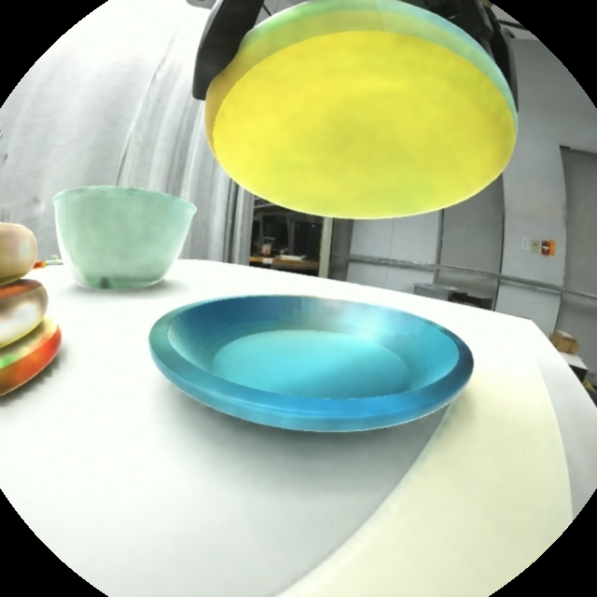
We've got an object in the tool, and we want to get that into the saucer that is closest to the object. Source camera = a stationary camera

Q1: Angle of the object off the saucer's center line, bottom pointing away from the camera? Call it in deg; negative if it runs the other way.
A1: -11.2

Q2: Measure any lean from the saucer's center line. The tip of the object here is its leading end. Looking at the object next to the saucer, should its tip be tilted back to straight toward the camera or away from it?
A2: Its tip should be tilted back away from the camera.

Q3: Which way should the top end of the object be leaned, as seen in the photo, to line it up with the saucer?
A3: Right

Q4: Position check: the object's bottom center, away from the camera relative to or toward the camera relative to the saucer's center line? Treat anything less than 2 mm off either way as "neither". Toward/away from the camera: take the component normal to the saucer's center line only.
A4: Toward
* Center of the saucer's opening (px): (320, 321)
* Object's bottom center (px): (375, 174)
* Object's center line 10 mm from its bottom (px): (369, 140)
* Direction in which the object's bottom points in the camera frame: [0.02, 1.00, -0.05]

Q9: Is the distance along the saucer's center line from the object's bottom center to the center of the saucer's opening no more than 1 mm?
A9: No
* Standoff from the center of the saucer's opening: 40 mm
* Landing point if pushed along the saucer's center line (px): (358, 348)
